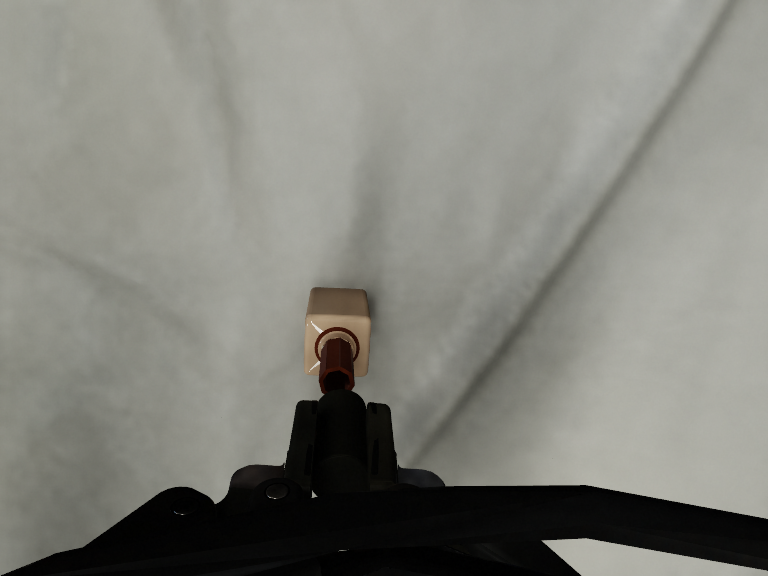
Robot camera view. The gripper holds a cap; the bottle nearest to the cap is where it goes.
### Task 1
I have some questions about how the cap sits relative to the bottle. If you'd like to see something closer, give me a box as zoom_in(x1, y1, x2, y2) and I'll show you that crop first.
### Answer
zoom_in(230, 330, 410, 510)
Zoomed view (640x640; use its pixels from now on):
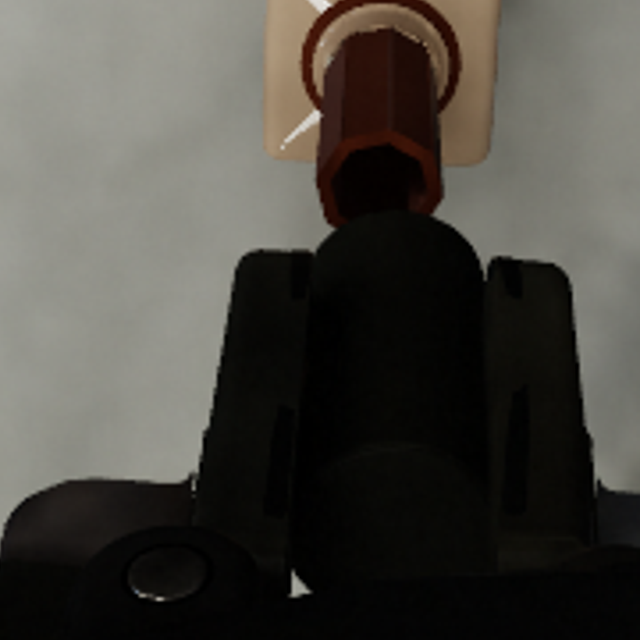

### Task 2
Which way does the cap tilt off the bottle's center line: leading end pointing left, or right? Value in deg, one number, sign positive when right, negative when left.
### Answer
+1

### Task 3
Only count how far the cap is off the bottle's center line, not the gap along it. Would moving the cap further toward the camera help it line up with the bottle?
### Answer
Yes

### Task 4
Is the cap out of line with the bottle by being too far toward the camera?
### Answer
No

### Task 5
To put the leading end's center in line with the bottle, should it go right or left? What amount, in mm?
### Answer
left, 2 mm

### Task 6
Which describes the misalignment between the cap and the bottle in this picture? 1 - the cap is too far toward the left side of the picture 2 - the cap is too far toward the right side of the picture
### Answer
2

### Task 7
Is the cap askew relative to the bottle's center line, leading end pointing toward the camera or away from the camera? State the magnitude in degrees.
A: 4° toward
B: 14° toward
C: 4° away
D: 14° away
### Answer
A

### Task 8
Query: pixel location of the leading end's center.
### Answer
[394, 286]

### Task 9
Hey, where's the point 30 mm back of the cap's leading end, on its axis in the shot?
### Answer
[392, 496]

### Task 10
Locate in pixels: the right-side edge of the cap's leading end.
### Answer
[484, 285]

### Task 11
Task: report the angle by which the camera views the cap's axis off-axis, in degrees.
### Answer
33°

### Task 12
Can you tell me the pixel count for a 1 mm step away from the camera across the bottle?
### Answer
9.3

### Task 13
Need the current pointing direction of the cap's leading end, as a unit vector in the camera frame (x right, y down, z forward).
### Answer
[-0.07, -0.35, 0.94]

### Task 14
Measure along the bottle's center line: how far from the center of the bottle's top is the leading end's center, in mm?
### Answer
11 mm

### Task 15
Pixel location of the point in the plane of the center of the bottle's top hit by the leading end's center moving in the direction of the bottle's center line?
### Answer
[394, 230]
